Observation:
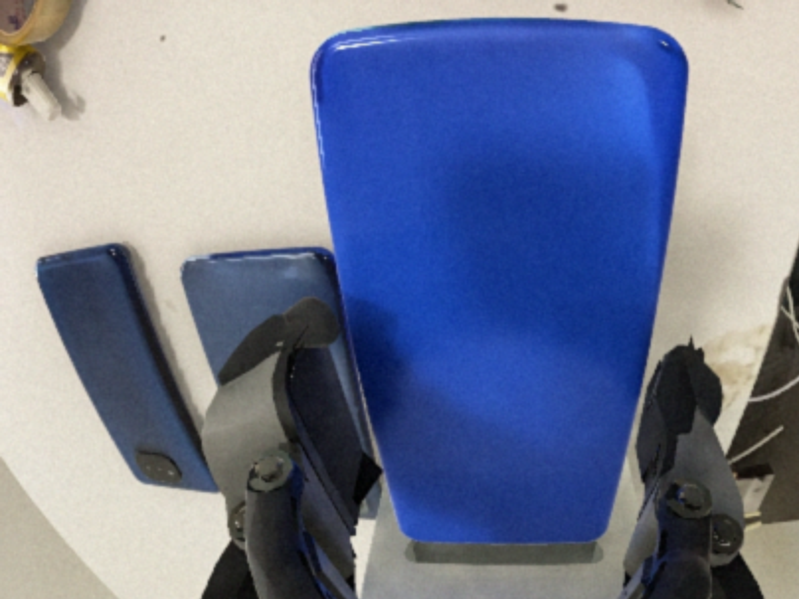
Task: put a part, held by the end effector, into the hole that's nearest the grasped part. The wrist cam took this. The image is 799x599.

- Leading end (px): (503, 538)
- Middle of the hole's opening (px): (504, 552)
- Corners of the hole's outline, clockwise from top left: (407, 537), (601, 538), (605, 563), (403, 561)
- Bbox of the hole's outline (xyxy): [403, 537, 605, 563]
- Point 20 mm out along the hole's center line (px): (504, 523)
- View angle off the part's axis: 33°
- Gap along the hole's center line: 12.1 mm
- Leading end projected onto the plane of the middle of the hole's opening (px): (503, 555)
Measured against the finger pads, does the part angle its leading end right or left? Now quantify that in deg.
Right, 1°
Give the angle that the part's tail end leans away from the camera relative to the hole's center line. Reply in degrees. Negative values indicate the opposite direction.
-1
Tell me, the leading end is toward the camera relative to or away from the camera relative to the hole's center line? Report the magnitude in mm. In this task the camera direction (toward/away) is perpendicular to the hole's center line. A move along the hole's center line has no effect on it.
Toward, 1.7 mm
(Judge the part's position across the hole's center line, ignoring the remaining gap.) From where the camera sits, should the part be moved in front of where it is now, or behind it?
behind
